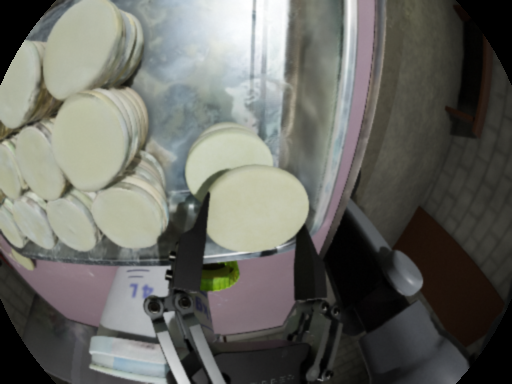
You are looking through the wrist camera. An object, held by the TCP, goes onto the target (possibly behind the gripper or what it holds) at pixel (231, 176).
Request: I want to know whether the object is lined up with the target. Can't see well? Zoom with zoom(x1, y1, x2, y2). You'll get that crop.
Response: zoom(140, 60, 360, 280)
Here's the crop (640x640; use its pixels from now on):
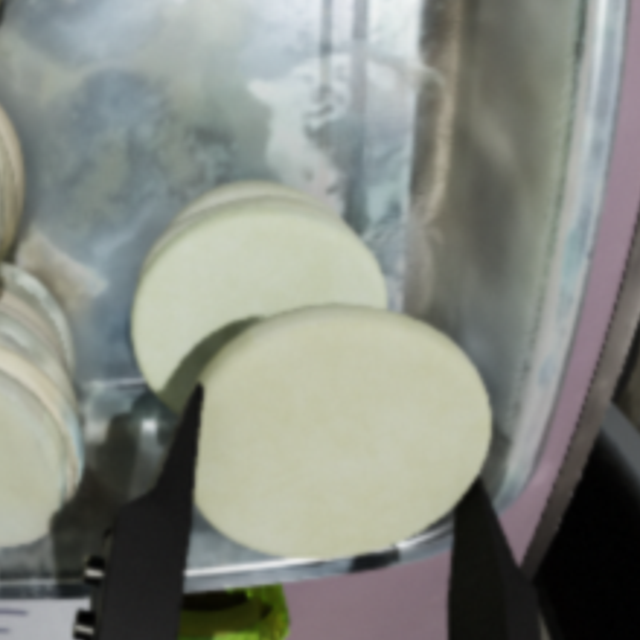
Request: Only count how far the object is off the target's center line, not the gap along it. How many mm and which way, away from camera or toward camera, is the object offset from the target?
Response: 13.2 mm away from the camera.
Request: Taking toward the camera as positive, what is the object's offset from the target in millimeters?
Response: -13.2 mm
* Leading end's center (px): (337, 437)
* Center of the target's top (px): (264, 337)
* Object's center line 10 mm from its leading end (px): (346, 464)
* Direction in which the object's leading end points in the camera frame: [-0.20, -0.54, 0.82]
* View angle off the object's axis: 40.2 degrees
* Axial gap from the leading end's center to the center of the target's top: 3.52 cm
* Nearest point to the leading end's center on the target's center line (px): (279, 408)
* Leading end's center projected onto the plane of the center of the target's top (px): (312, 365)
